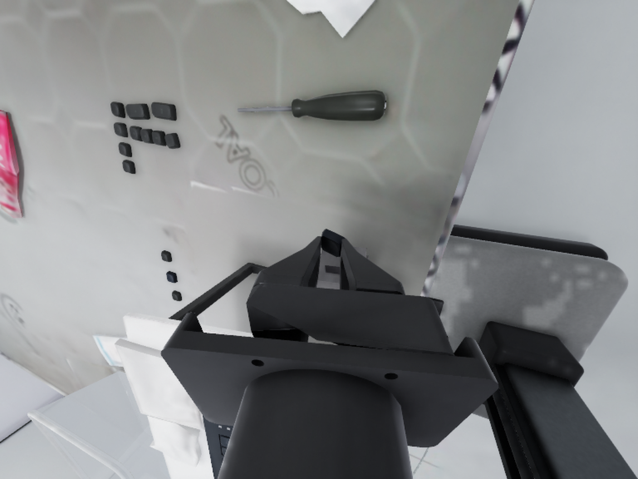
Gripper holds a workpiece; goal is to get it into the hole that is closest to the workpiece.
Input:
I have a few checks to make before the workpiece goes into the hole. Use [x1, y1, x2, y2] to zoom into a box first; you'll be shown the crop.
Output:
[270, 190, 370, 290]
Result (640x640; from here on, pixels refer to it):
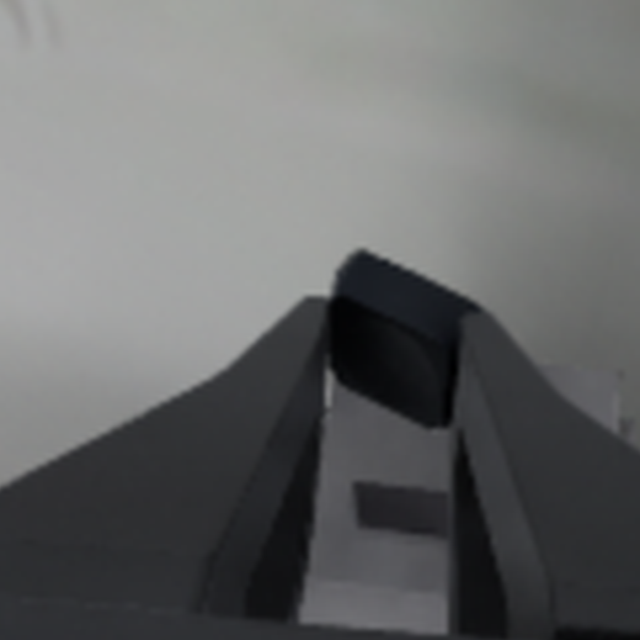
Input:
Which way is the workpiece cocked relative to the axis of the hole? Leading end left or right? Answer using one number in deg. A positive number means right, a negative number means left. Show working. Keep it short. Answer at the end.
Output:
Leading end at (396, 397)
10 mm back along its center line: (400, 342)
If it were straight, that would be at (392, 347)
The difference has a component of 8.0 px right
At about 8.9 px/mm, that's 8.0 / 8.9 = 0.9 mm
Its back end leans asin(0.9 / 10) = 5° that way, so its leading end points left
Answer: -5
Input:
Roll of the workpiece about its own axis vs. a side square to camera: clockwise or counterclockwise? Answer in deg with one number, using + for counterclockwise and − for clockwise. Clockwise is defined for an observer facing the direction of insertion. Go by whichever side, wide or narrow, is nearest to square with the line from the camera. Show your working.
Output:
Across its leading end, its midline runs from (335, 366) to (459, 429)
Square to the camera, that would run from (323, 392) to (469, 403)
So it's rolled about 28° clockwise
Answer: -28
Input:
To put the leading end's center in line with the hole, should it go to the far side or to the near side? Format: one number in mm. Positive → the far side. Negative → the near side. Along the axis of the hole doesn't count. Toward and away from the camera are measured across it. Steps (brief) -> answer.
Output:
Leading end at (396, 397), hole at (418, 511)
Gap along the axis ≈ 26.9 mm
Pushed straight in, it lands at (404, 512)
Its miss has a component of 0.2 px to the near side
Scale that way ≈ 6.56 px/mm
Offset = 0.2 / 6.56 = 0.0 mm
Answer: 0.0
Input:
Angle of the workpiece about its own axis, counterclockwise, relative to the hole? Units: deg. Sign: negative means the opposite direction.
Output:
-23
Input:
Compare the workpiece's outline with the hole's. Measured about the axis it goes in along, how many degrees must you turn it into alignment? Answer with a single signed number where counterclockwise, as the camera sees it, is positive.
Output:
+23 degrees
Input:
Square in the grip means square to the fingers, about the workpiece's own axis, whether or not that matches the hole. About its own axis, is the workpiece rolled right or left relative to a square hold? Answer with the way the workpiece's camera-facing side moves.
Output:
Left
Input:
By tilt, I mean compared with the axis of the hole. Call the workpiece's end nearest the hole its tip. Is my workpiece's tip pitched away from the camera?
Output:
No.
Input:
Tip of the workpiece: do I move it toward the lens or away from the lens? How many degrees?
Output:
Away from the lens, 4°
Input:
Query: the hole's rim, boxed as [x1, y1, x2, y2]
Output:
[349, 481, 492, 540]
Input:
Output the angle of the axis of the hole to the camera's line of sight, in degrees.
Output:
30°
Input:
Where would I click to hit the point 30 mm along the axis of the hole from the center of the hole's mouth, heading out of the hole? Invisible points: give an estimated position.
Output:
(411, 381)
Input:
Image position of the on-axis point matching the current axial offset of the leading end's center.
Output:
(412, 396)
